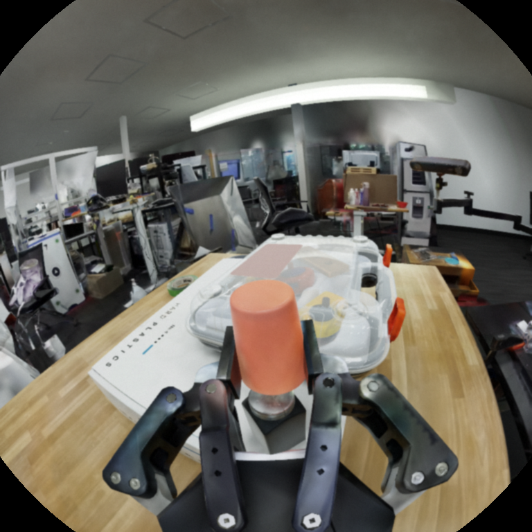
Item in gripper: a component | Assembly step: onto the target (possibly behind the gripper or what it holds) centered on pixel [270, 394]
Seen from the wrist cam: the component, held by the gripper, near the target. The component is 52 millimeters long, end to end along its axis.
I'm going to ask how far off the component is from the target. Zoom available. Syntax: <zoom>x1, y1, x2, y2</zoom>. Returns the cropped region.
<zoom>190, 280, 350, 440</zoom>
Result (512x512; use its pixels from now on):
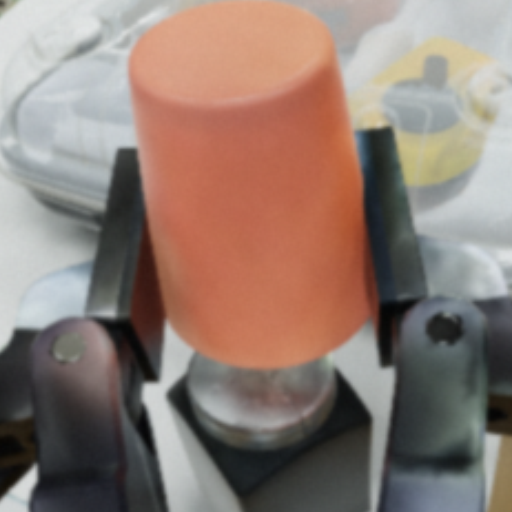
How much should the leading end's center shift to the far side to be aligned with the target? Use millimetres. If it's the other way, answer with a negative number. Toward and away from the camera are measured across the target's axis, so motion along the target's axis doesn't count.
-2.7
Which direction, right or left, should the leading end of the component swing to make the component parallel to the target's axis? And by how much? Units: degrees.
Left, 1.3°
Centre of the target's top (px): (257, 368)
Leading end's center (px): (269, 282)
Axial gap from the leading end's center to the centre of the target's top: 23.9 mm
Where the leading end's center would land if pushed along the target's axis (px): (279, 354)
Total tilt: 1.4°
